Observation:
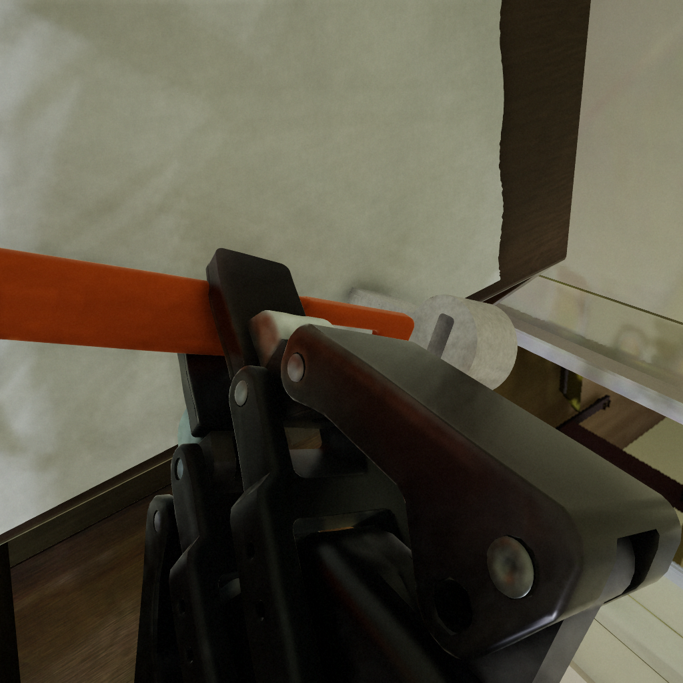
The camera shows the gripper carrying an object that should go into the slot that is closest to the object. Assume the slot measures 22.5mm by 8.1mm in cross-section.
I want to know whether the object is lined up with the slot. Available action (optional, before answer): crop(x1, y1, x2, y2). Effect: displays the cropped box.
crop(370, 270, 510, 410)
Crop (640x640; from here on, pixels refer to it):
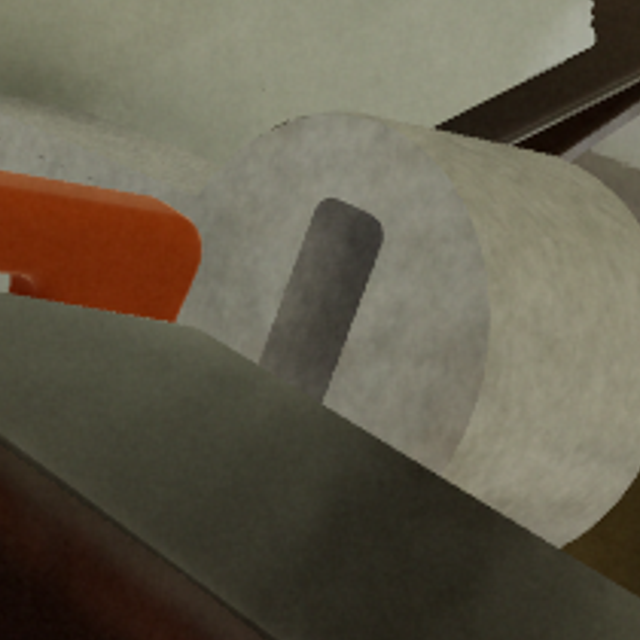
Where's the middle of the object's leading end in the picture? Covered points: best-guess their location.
(149, 327)
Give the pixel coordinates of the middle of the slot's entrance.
(308, 332)
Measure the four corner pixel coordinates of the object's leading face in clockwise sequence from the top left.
(171, 205), (221, 239), (128, 448), (81, 412)
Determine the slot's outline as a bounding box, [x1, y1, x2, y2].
[232, 190, 389, 473]
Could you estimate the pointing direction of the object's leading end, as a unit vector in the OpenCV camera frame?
[0.75, 0.07, 0.65]
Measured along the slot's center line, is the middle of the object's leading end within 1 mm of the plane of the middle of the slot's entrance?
No
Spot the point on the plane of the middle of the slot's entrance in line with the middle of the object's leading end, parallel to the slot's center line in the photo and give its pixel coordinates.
(330, 350)
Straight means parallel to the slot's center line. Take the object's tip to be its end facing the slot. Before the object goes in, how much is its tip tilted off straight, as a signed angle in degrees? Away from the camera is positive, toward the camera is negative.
+3°
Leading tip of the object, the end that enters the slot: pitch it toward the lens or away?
Toward the lens
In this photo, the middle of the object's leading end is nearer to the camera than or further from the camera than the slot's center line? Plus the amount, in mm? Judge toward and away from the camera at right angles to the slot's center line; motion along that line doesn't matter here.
2.6 mm nearer
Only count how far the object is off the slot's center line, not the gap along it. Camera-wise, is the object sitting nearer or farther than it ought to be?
nearer
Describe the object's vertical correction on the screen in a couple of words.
Move it up
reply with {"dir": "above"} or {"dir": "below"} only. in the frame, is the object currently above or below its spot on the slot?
{"dir": "below"}
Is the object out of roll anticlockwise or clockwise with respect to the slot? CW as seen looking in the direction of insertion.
Clockwise
